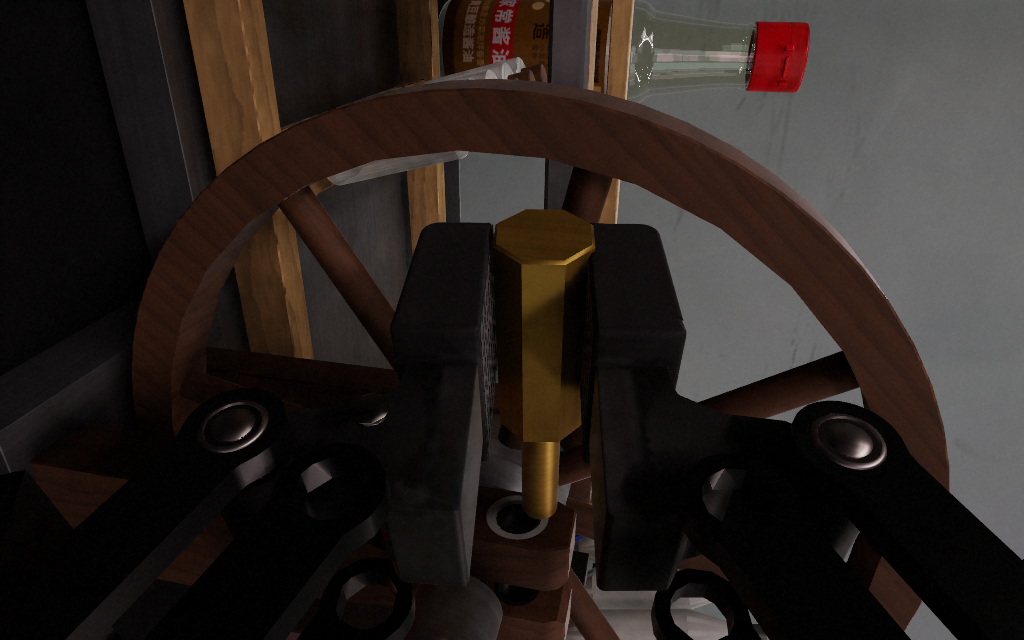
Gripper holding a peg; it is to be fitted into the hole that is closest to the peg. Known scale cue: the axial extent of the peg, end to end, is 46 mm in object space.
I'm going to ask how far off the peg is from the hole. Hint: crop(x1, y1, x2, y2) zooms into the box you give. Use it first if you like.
crop(360, 300, 640, 580)
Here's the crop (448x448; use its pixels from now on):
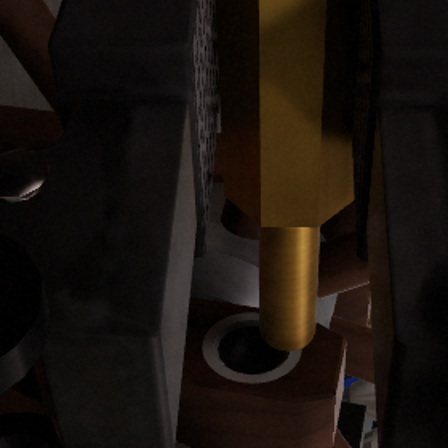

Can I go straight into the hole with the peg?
No. Swing the peg's back end 13 deg away from the viewer, pivoting on its leading end. Shift the peg 3.2 mm to the left. Then push it straight in.

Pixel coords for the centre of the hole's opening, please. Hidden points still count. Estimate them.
(252, 347)

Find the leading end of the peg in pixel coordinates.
(287, 332)

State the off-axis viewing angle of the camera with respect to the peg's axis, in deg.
35 deg

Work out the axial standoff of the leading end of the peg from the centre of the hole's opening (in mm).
1.9 mm

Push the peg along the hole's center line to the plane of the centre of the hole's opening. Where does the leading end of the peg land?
(287, 349)

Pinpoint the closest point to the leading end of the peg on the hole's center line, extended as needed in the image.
(251, 331)

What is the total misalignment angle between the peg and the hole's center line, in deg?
13 deg
